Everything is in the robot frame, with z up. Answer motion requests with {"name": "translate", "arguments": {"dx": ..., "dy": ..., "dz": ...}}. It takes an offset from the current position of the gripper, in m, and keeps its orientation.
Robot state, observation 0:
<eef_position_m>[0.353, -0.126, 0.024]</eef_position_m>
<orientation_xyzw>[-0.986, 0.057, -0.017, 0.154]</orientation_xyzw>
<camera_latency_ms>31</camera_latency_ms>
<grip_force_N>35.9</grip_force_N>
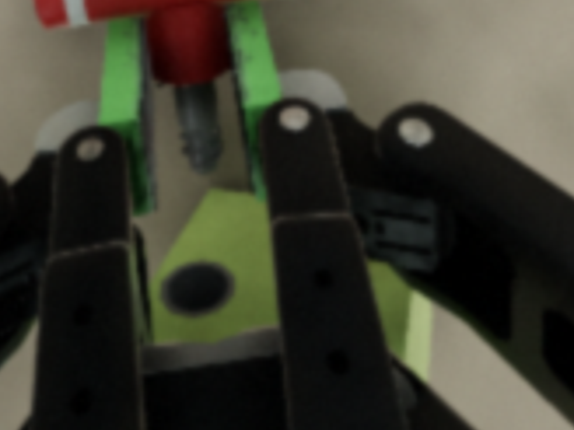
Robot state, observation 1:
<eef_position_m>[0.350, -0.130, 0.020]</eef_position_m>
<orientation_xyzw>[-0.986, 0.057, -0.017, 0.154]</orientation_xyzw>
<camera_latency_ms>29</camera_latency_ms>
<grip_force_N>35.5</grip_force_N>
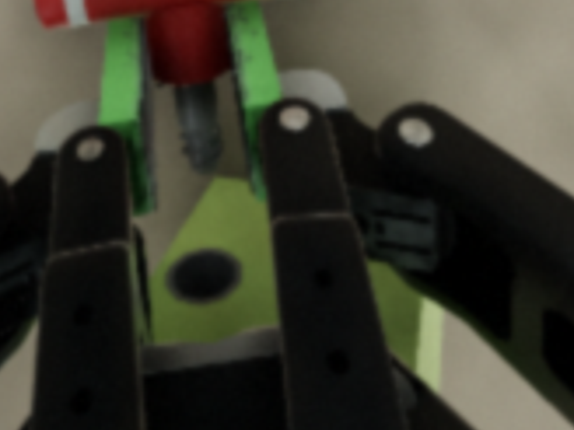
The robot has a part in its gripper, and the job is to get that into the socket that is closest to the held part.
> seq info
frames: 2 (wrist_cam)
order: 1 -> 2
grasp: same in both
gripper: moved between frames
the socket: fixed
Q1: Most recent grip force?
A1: 35.5 N

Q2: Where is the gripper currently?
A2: [0.350, -0.130, 0.020]
